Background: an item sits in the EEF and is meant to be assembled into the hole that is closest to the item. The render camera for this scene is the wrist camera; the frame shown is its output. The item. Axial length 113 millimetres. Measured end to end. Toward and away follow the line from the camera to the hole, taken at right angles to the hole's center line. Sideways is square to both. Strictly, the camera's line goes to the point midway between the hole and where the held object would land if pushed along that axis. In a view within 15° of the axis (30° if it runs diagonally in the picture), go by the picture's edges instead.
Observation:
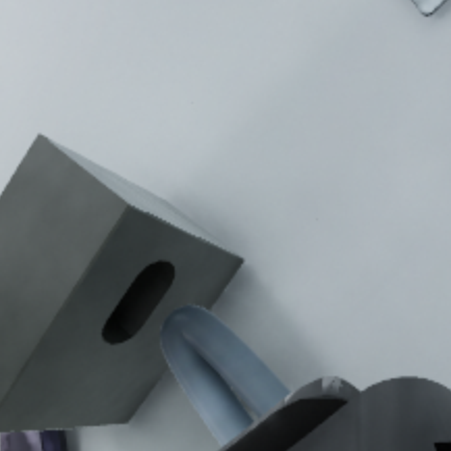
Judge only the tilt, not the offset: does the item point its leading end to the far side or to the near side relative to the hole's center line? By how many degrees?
9° to the near side

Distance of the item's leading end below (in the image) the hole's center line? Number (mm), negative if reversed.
-3.4

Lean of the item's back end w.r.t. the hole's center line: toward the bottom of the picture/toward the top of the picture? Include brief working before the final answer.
Leading end at (171, 313)
20 mm back along its center line: (225, 381)
If it were straight, that would be at (234, 368)
The difference has a component of 15.7 px toward the bottom of the picture
At about 4.64 px/mm, that's 15.7 / 4.64 = 3.4 mm
Its back end leans asin(3.4 / 20) = 10° that way, so its leading end points toward the top of the picture
So: down

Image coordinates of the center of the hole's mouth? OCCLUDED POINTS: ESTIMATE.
(139, 303)

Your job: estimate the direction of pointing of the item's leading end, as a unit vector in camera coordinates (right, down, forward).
[-0.59, -0.72, 0.38]

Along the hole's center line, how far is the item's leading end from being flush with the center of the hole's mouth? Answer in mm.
7.8 mm

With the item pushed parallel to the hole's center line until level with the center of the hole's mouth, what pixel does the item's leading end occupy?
(149, 293)
